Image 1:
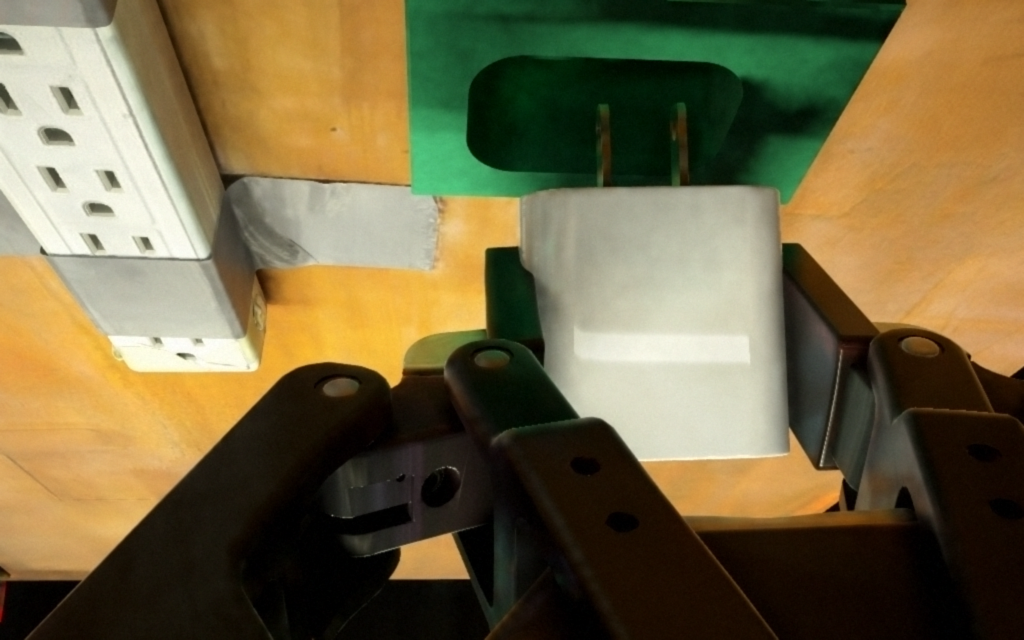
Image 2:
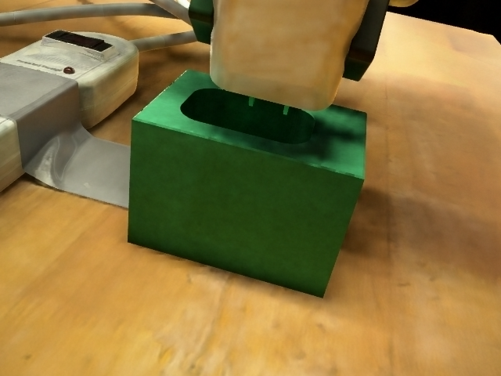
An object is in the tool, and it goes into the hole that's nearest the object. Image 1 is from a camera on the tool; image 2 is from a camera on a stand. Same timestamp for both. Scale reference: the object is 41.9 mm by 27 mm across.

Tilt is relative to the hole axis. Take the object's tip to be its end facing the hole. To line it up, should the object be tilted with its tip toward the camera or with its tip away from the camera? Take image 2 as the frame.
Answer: Tilt it 24° with its tip toward the camera.

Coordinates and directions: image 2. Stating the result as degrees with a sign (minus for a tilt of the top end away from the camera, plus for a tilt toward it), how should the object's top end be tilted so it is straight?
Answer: -24°

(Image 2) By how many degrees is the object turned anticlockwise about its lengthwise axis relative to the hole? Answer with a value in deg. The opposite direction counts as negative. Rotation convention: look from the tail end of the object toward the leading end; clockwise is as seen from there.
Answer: 2

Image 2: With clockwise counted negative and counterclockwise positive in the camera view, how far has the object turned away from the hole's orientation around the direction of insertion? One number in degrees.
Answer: +2°

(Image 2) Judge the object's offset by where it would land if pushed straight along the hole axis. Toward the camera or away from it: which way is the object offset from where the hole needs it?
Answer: Away

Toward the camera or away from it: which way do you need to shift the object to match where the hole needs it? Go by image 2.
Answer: Toward

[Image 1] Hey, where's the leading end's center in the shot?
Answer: (639, 105)

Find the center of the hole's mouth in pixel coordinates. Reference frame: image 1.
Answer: (600, 121)

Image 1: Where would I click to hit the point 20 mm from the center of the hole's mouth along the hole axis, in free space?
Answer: (607, 218)

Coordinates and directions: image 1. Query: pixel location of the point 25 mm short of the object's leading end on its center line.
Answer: (644, 254)

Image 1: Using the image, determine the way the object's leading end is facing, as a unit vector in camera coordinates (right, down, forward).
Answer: [-0.03, -1.00, 0.05]

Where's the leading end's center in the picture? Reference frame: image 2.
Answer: (268, 106)

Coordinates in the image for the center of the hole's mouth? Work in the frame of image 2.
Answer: (249, 113)

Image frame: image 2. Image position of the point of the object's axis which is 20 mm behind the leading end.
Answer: (276, 64)

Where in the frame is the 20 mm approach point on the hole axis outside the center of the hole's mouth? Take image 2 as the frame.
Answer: (259, 58)

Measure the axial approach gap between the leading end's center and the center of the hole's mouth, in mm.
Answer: 2

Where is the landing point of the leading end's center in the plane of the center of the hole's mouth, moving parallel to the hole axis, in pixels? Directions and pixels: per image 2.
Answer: (267, 110)

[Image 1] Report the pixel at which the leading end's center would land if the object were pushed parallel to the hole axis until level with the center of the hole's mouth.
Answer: (638, 97)

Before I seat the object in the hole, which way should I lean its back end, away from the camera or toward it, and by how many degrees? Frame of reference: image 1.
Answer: Toward the camera, by 23 degrees.
